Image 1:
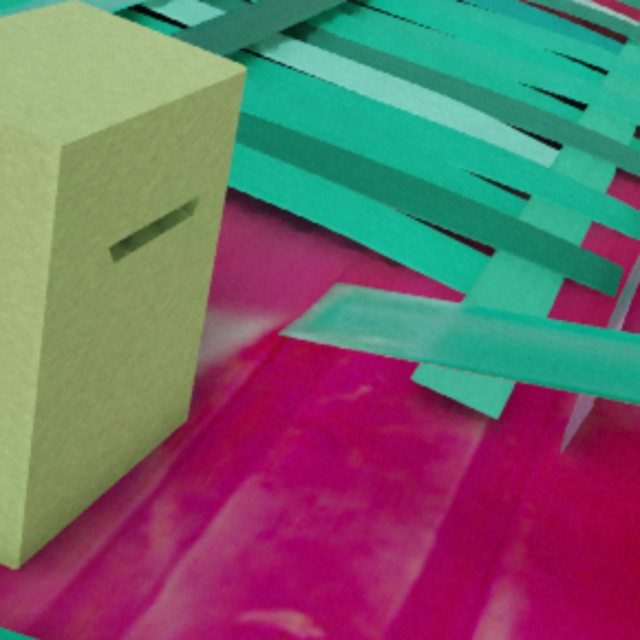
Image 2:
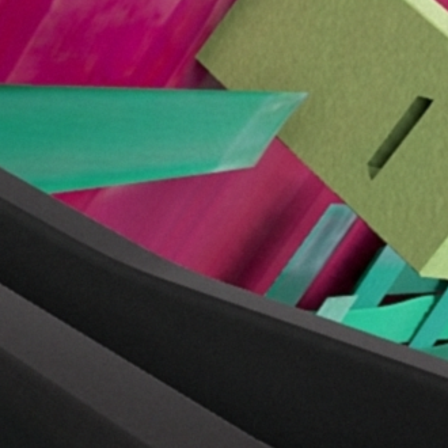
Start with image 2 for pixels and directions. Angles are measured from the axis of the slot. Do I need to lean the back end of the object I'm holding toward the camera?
No.
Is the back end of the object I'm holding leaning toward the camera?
Yes.
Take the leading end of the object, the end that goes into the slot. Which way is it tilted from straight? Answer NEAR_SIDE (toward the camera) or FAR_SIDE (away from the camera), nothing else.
FAR_SIDE
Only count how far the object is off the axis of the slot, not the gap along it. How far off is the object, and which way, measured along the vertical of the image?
3.9 mm toward the bottom
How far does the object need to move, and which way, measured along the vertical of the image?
3.9 mm toward the top
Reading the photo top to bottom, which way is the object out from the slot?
Toward the bottom
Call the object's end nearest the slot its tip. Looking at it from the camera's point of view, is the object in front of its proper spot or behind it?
behind
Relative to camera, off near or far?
Far
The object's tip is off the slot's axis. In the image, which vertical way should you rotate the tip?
Down
